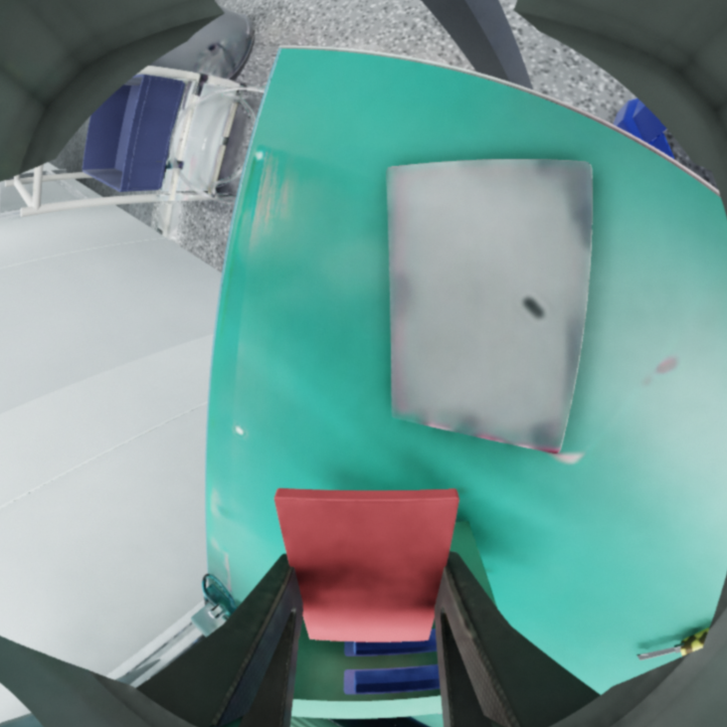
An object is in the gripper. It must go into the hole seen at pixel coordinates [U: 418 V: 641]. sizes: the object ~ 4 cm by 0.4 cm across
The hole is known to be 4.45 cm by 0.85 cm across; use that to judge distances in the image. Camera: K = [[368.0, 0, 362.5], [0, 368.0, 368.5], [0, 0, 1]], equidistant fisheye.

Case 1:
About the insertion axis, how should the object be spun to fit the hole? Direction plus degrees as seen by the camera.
CCW 2.7°
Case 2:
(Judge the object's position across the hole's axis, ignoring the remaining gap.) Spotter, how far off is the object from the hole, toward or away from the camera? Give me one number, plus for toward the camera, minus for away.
+2.1 mm
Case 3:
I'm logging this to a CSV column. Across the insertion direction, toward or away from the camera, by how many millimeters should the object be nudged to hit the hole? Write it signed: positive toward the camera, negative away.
-2.1
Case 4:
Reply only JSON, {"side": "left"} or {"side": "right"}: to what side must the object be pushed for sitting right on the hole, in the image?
{"side": "right"}
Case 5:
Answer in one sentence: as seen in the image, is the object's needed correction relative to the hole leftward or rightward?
Its needed correction is rightward.
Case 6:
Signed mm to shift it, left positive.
-16.8 mm
